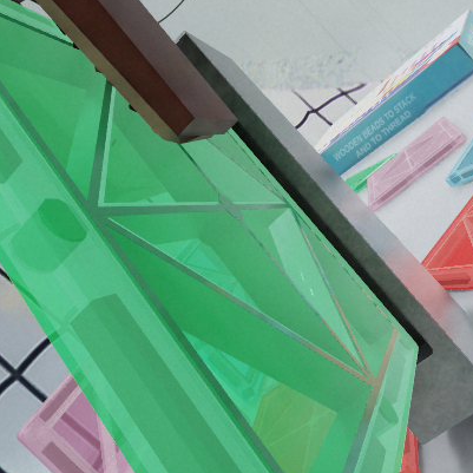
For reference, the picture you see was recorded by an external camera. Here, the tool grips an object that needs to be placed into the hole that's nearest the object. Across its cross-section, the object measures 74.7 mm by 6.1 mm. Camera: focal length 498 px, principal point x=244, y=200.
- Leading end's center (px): x=288, y=214
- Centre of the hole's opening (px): x=308, y=230
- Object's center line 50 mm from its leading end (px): x=173, y=224

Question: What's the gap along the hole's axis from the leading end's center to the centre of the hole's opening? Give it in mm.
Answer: Unclear from nearly end-on: about 4 to 17 mm. A side view would settle it.
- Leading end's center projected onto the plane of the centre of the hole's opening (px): x=300, y=210
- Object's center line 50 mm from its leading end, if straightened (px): x=190, y=248

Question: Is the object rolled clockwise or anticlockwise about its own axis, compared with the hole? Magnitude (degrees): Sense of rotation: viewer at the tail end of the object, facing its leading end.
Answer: Anticlockwise, 1 degree

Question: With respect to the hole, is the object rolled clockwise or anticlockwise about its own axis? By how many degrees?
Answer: Anticlockwise, 1 degree

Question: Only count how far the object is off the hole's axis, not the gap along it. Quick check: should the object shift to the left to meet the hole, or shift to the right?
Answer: It should shift to the right.

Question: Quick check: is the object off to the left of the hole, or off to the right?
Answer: It's off to the left.

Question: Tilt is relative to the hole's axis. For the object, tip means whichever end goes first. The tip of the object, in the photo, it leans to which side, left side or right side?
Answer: right

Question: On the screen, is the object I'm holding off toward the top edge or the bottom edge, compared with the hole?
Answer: top

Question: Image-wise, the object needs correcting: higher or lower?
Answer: Lower
